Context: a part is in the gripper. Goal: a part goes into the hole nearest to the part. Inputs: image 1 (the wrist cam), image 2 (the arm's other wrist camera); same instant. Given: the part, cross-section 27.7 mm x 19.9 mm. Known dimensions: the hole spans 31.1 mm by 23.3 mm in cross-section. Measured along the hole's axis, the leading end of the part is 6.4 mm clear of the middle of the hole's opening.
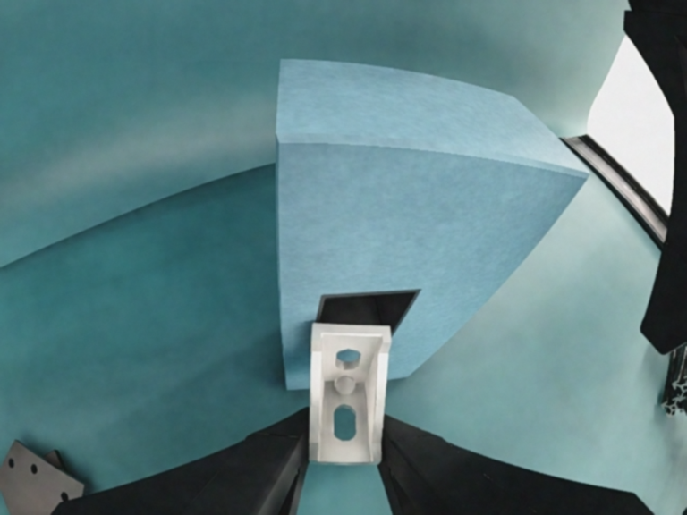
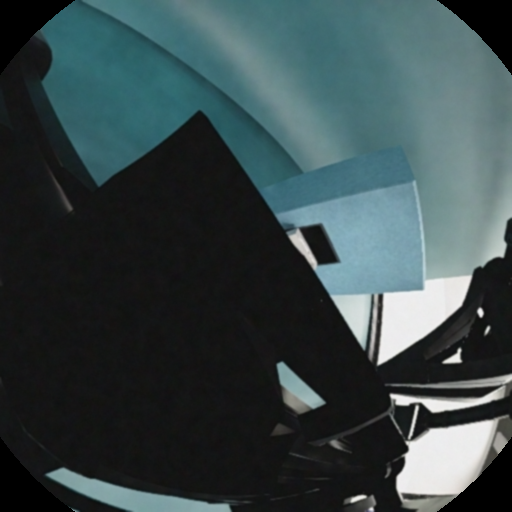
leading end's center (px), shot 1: (347, 354)
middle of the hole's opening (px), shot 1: (359, 324)
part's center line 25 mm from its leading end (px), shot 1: (347, 443)
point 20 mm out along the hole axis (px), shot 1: (373, 396)
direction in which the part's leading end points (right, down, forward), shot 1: [0.00, -0.65, 0.76]
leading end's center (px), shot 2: (280, 255)
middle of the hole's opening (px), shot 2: (298, 249)
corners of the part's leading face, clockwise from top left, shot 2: (244, 247), (297, 226), (318, 263), (266, 278)
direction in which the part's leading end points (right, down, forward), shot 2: [0.33, -0.57, 0.75]
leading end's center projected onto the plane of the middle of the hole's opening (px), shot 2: (285, 245)
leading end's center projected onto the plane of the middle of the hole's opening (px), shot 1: (343, 333)
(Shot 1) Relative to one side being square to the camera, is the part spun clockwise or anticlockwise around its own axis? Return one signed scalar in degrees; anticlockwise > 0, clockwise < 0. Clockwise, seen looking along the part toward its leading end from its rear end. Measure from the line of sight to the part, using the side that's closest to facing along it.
-5
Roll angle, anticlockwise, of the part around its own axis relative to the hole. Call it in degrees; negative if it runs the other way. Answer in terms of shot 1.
4
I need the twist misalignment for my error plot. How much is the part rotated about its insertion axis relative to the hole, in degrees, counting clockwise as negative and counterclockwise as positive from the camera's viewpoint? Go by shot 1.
4°
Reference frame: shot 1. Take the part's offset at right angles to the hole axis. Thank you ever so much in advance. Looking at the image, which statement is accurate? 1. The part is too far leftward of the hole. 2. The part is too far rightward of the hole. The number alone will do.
1
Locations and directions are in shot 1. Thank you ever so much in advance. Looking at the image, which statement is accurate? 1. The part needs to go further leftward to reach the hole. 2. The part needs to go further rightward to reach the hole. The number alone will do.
2
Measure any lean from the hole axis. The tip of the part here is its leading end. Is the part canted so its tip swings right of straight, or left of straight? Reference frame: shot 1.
Right
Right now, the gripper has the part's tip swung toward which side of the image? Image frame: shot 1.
Right
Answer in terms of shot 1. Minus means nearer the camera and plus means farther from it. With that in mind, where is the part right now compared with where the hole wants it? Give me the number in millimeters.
+4.4 mm
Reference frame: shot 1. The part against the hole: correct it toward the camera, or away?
toward the camera
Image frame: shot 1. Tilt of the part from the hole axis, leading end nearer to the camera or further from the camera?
further
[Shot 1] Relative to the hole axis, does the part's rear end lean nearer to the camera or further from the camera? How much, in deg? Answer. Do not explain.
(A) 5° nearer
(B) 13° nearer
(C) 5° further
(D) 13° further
B
